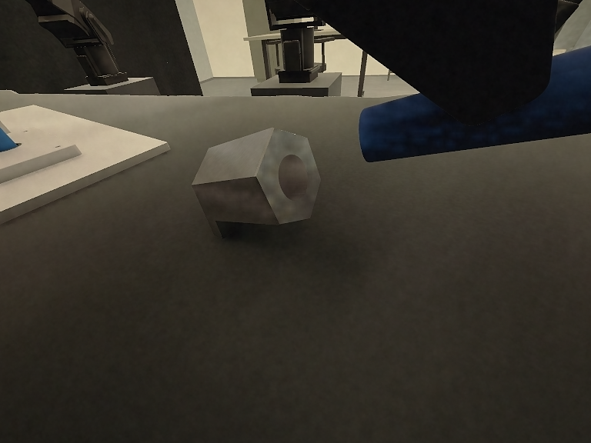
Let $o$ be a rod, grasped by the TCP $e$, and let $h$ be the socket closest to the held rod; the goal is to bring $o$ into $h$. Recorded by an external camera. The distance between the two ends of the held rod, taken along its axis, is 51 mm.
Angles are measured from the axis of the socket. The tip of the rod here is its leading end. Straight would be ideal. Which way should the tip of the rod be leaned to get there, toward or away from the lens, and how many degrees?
Away from the lens, 4°
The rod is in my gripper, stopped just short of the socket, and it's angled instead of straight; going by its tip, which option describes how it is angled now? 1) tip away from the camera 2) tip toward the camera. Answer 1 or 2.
2
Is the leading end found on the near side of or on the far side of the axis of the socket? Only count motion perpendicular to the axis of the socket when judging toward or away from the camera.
Far side
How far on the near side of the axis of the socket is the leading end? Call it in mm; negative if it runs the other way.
-3
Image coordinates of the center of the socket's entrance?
(294, 178)
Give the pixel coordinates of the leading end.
(363, 137)
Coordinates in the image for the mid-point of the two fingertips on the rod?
(490, 102)
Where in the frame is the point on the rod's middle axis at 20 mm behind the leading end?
(448, 120)
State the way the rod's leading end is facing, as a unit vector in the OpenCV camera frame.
[-0.82, -0.03, 0.58]
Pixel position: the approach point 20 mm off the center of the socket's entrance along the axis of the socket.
(345, 172)
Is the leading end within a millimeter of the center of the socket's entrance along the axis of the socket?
No
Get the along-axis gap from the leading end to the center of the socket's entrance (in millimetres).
25
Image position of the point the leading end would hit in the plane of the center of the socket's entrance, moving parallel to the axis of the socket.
(295, 151)
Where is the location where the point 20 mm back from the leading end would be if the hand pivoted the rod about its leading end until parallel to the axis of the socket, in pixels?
(448, 119)
